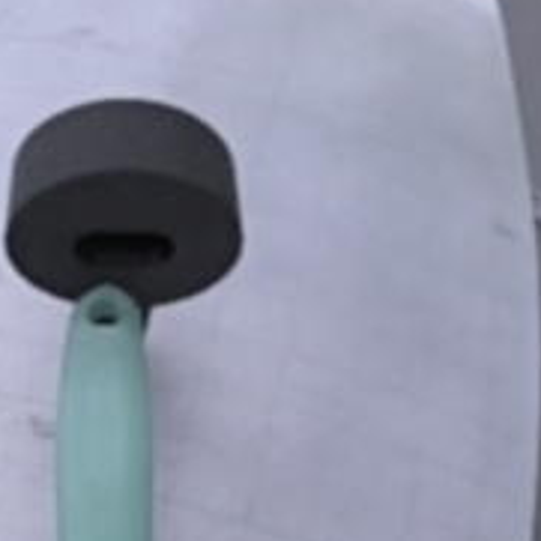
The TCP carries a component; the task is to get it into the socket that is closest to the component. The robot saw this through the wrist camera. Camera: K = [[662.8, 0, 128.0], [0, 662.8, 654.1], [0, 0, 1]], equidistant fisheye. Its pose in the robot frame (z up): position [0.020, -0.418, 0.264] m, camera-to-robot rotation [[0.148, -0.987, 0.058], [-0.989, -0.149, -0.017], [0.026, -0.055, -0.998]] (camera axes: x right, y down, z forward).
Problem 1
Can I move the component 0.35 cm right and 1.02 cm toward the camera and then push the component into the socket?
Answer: Not yet. Tilt the component's rear end 7° away from the camera, pivoting on its leading end. Then make that move, and guide it straight in.

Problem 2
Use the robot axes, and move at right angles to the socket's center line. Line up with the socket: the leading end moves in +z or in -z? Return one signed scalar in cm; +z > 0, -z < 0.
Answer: 1.02

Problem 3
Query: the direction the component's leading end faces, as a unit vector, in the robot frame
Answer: [0.98, 0.16, -0.12]

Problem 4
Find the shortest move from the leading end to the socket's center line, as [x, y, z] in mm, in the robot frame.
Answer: [0.5, -3.3, 10.2]

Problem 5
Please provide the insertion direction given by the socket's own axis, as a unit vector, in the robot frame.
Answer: [0.99, 0.16, 0.00]

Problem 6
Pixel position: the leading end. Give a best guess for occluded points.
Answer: x=106, y=293

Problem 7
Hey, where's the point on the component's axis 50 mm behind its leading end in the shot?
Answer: x=107, y=509

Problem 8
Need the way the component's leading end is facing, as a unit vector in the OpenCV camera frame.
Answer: [-0.02, -0.99, 0.17]

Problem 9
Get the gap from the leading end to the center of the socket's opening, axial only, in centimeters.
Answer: 0.41 cm

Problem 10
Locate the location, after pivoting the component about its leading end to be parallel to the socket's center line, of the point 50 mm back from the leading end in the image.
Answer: x=106, y=519

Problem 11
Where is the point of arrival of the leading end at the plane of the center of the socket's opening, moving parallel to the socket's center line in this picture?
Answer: x=106, y=278
